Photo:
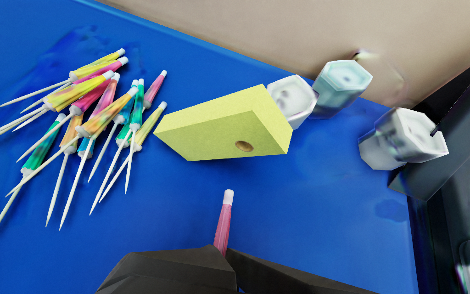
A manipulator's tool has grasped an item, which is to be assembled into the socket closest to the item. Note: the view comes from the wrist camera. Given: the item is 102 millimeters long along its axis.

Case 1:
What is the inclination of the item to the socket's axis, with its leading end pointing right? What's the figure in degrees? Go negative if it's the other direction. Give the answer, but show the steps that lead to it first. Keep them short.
Leading end at [229, 190]
20 mm back along its center line: [223, 228]
If it were straight, that would be at [216, 226]
The difference has a component of 7.1 px right
At about 2.0 px/mm, that's 7.1 / 2.0 = 3.6 mm
Its rear end leans asin(3.6 / 20) = 10° that way, so its leading end points left
Answer: -10
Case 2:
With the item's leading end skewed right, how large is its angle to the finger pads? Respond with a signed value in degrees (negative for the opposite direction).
0
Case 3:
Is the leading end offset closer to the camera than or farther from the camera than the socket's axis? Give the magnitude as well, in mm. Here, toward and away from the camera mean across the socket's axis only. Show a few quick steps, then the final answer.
Leading end at [229, 190], socket at [244, 146]
Gap along the axis ≈ 29.1 mm
Pushed straight in, it lands at [245, 146]
Its miss has a component of 0.2 px closer to the camera
Scale that way ≈ 0.83 px/mm
Offset = 0.2 / 0.83 = 0.2 mm
Answer: 0.2 mm closer
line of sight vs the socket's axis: 60°
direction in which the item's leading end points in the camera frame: [0.16, -0.87, 0.46]
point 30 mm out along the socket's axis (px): [227, 190]
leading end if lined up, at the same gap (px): [228, 189]
